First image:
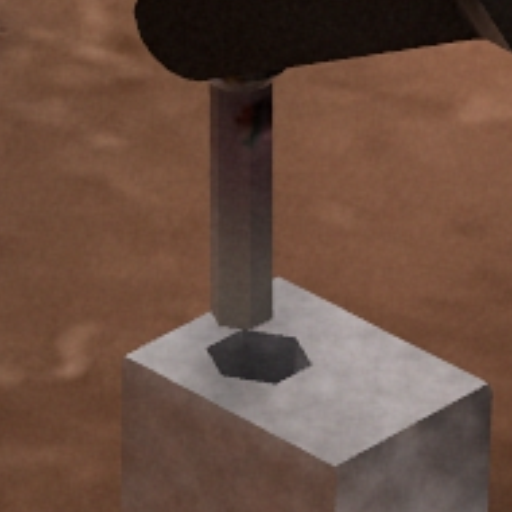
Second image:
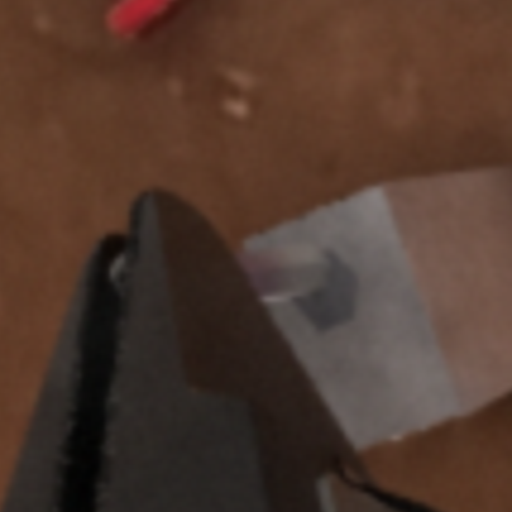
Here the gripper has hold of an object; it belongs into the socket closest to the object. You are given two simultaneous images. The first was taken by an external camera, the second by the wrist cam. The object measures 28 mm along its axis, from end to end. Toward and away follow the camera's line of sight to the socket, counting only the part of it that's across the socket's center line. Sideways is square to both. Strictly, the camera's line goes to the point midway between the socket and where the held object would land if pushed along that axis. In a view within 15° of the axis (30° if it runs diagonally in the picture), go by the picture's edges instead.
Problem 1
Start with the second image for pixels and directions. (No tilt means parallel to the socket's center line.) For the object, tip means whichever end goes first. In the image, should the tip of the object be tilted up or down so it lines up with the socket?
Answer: up

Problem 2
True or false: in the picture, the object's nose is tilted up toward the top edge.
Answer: False

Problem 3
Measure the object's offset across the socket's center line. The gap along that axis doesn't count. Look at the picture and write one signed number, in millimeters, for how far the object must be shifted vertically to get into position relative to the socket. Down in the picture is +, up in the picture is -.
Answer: +2.0 mm

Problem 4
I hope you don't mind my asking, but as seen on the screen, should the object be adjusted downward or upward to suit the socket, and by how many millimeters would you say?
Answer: Downward, 2.0 mm

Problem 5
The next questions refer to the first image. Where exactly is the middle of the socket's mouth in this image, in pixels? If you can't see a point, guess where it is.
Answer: (258, 356)

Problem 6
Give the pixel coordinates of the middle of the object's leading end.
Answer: (241, 315)

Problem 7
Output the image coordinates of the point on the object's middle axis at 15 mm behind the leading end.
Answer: (240, 128)

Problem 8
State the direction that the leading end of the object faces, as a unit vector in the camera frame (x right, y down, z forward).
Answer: [-0.01, 0.90, 0.44]

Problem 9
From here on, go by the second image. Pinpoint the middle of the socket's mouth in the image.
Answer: (324, 288)

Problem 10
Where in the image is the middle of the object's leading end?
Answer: (307, 269)

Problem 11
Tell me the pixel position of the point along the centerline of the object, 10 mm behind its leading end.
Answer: (256, 276)

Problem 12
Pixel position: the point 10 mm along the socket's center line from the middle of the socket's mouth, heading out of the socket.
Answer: (275, 302)

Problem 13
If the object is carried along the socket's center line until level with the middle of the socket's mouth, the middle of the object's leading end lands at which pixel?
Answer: (319, 266)

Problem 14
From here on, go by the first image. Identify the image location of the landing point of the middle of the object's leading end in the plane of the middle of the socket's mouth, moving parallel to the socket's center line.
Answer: (241, 344)
